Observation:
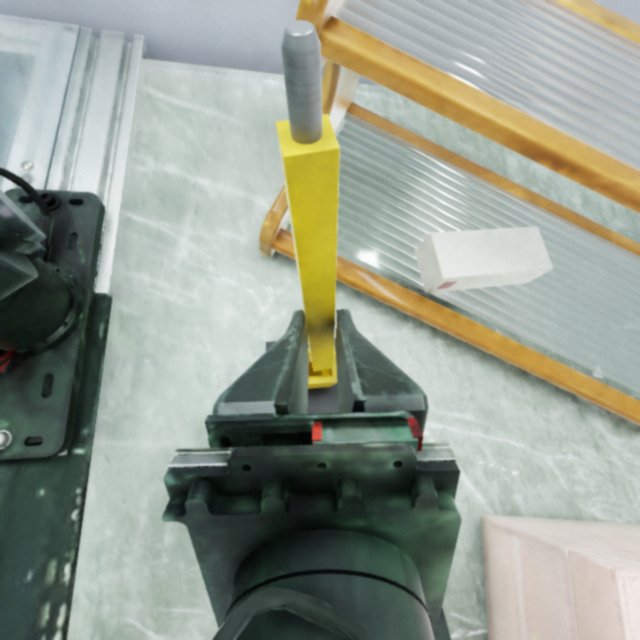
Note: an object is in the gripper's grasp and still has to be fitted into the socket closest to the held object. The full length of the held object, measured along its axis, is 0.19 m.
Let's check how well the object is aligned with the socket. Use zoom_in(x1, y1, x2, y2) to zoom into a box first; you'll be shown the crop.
zoom_in(270, 290, 370, 390)
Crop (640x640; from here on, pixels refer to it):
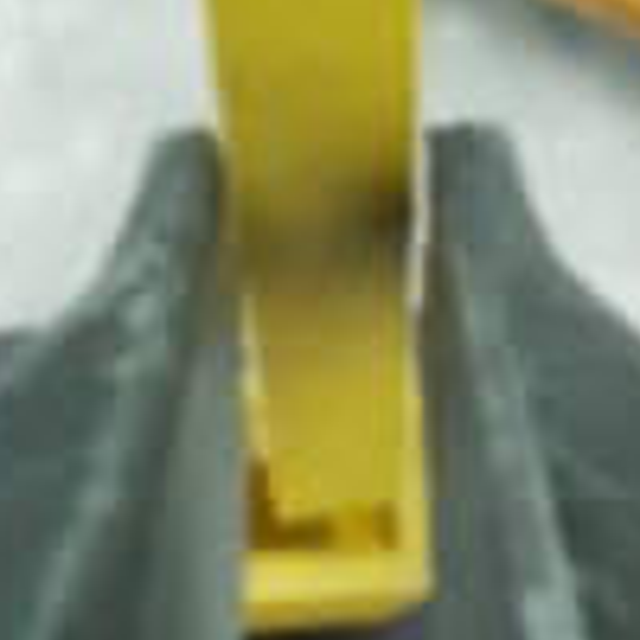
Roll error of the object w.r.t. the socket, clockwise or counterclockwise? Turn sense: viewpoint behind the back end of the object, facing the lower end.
counterclockwise
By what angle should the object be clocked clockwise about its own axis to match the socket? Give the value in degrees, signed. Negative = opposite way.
5
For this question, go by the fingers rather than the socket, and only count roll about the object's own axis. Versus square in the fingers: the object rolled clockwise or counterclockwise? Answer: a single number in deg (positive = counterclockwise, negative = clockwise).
10
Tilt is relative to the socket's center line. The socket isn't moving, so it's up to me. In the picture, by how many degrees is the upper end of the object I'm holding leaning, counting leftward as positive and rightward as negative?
11°
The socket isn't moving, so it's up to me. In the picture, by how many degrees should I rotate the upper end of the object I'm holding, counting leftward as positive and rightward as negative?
-11°
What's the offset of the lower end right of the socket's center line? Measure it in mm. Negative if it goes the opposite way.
1.4
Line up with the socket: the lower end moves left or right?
left
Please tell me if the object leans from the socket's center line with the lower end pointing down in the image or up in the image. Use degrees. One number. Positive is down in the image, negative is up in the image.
9
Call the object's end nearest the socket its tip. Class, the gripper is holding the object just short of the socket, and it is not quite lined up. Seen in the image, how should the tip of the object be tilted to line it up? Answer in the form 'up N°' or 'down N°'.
up 9°
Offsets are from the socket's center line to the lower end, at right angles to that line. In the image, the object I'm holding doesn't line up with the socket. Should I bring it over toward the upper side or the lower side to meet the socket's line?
lower
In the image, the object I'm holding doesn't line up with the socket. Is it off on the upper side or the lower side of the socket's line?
upper
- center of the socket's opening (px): (312, 479)
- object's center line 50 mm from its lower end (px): (318, 265)
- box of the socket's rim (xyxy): [229, 399, 395, 562]
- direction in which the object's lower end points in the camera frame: [0.03, 0.45, 0.89]
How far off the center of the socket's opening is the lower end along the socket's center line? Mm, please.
Can't tell exactly from nearly end-on: roughly 0 to 18 mm. A side view would help.
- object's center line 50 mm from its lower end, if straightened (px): (431, 354)
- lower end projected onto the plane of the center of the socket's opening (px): (325, 465)
